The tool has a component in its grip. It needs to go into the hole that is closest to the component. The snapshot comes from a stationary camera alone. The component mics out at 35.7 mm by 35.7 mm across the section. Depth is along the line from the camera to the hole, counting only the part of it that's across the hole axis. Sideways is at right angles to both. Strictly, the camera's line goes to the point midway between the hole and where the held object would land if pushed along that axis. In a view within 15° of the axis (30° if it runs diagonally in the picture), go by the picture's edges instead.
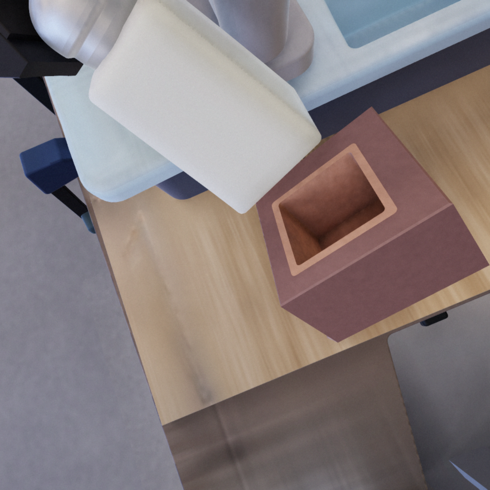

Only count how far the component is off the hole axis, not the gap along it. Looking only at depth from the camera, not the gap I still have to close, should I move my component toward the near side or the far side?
Toward the near side.
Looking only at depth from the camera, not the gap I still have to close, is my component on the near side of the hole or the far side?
It's on the far side.
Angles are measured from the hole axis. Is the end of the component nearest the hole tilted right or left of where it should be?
right
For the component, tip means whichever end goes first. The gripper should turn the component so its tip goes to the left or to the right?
So the tip goes to the left.
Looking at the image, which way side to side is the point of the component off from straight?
Right
